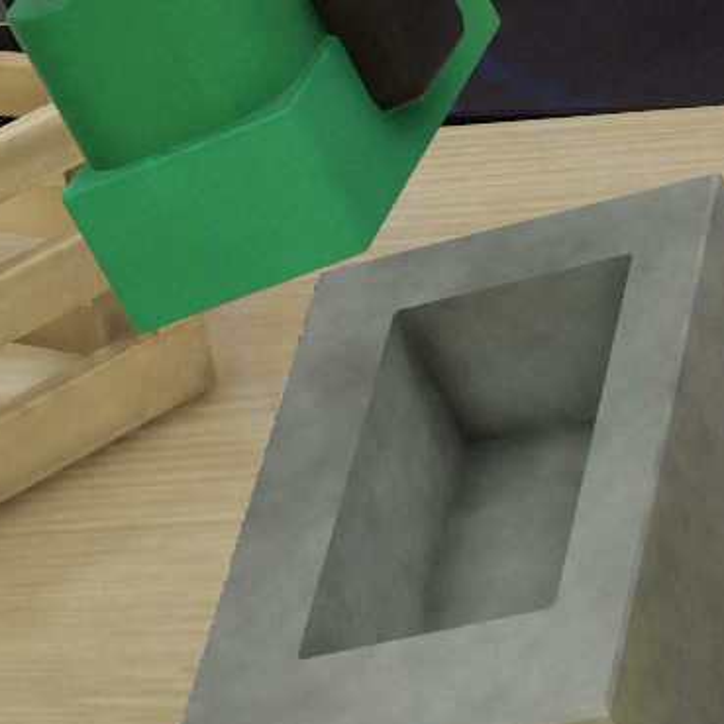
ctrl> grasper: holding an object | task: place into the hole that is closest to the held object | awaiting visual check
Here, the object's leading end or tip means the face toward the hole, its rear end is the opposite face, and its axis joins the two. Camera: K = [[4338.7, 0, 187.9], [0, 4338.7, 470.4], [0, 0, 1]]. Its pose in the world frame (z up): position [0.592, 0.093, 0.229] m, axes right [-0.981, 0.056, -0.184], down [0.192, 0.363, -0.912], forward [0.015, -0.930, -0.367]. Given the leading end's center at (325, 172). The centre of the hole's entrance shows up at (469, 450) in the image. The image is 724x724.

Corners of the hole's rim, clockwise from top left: (394, 310), (633, 252), (554, 607), (295, 661)
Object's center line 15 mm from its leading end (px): (266, 65)
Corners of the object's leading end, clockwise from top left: (290, 102), (502, 19), (366, 252), (135, 336)
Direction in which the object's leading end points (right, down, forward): [0.47, 0.82, 0.32]

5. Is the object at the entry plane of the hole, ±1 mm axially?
No
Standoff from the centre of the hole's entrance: 35 mm
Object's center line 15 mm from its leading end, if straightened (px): (271, 74)
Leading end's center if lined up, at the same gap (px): (349, 232)
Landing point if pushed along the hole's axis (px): (443, 387)

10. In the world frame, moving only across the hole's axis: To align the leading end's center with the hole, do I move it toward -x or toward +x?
-x

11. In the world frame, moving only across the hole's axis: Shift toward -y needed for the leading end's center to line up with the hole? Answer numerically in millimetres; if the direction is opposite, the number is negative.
-15

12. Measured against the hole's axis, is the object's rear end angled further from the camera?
Yes

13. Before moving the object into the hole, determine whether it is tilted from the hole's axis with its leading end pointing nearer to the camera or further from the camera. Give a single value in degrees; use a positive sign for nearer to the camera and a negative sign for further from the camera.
13

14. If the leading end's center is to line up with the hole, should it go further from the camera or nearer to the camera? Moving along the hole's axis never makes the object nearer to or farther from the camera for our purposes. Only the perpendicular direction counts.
Nearer

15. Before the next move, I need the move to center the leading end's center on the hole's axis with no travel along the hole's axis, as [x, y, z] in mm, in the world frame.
[-1.0, 14.7, -2.9]

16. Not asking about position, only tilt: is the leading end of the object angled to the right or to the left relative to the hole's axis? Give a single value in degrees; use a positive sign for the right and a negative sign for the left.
0

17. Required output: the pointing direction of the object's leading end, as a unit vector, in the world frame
[-0.30, 0.02, -0.95]

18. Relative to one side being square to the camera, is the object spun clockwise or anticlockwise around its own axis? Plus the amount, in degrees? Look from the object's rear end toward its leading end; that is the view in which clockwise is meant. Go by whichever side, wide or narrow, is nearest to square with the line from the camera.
Clockwise, 27°
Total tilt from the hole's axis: 13°
